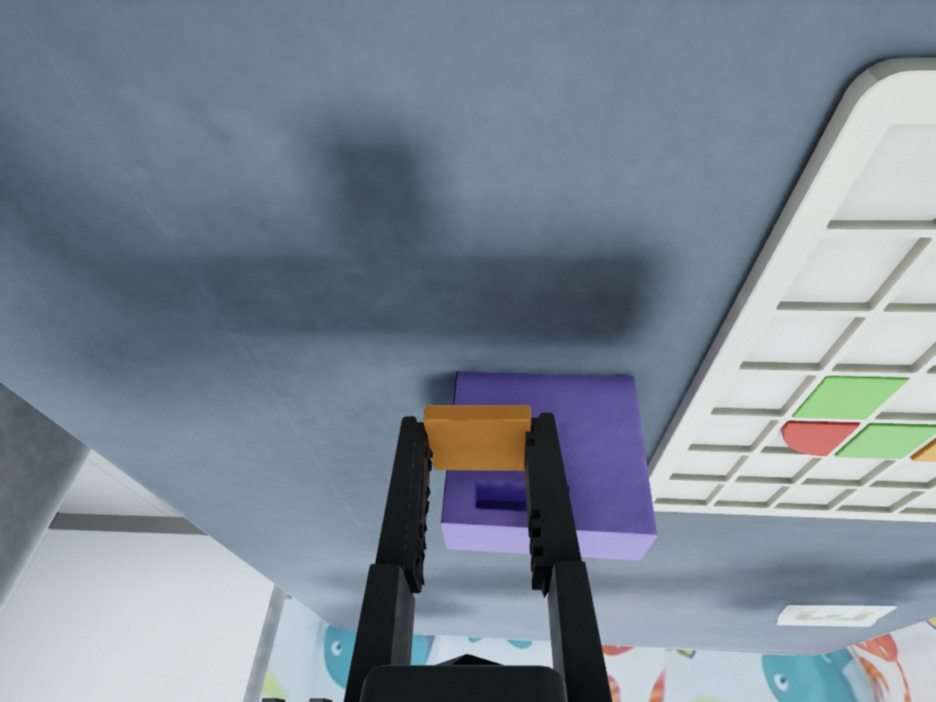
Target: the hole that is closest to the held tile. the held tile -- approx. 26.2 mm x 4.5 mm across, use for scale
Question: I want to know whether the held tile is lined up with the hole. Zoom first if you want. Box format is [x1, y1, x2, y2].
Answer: [330, 290, 640, 600]
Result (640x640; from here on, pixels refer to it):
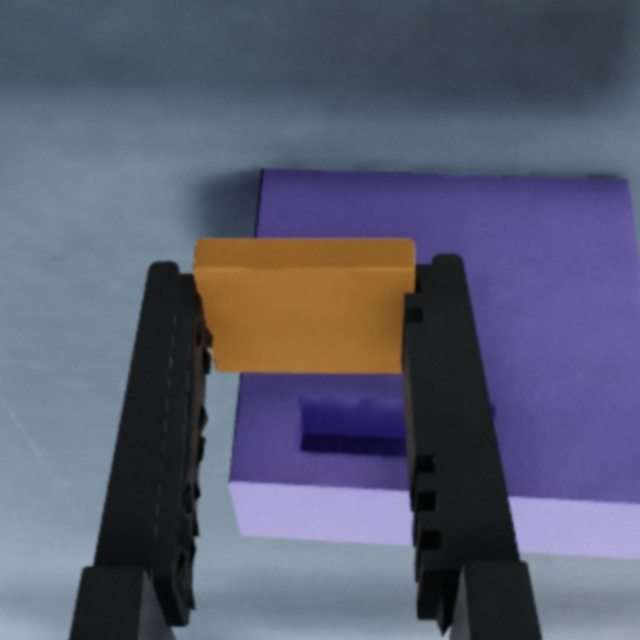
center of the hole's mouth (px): (395,427)
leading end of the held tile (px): (312,358)
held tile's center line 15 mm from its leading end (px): (307,302)
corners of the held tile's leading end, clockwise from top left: (218,343), (407,344), (409,374), (215,373)
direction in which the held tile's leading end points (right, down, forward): [0.06, 0.64, 0.77]
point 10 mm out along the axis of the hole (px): (398,400)
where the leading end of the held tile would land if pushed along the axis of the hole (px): (316,433)
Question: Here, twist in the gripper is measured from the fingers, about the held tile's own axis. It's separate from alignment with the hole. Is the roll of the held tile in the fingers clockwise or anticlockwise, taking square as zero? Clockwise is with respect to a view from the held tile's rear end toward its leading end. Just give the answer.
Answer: clockwise
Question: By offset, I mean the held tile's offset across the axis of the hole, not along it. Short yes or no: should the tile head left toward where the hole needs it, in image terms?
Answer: No
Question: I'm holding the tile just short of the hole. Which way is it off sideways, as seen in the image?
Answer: Left.
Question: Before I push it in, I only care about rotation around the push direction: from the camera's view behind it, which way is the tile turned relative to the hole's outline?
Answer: Counterclockwise
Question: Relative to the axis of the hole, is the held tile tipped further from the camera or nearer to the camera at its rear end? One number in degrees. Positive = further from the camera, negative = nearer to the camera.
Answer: 2
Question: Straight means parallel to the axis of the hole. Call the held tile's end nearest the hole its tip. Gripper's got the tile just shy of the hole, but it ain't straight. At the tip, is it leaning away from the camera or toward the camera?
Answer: Toward
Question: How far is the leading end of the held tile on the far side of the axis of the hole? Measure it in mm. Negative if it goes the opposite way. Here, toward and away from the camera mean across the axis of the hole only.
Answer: -1
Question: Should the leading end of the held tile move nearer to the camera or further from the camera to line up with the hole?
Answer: further
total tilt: 2°
